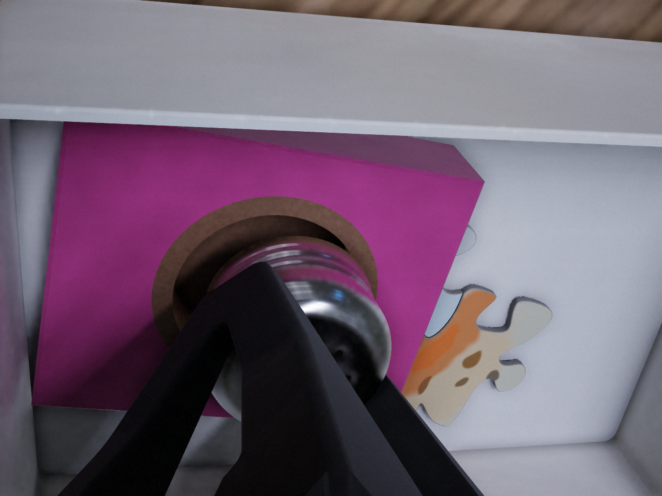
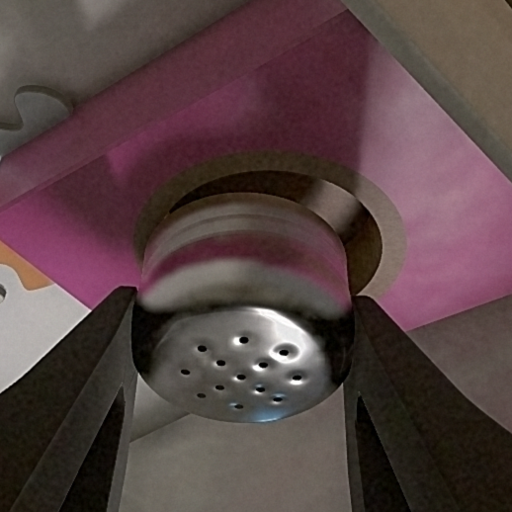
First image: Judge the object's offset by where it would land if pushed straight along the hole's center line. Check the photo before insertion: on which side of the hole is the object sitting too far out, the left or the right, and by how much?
The right, 3 mm
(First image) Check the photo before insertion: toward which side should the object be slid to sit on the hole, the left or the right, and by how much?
The left, 3 mm
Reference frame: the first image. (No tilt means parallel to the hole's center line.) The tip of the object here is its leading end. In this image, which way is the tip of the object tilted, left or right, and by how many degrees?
Right, 2 degrees
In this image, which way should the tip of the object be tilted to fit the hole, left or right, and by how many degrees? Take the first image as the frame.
Left, 2 degrees
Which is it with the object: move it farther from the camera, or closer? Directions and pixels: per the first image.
Move it closer to the camera, 2 mm.
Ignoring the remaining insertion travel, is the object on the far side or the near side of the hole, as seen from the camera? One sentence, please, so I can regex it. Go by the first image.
It is on the far side.
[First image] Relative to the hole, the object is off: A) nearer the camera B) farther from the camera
B
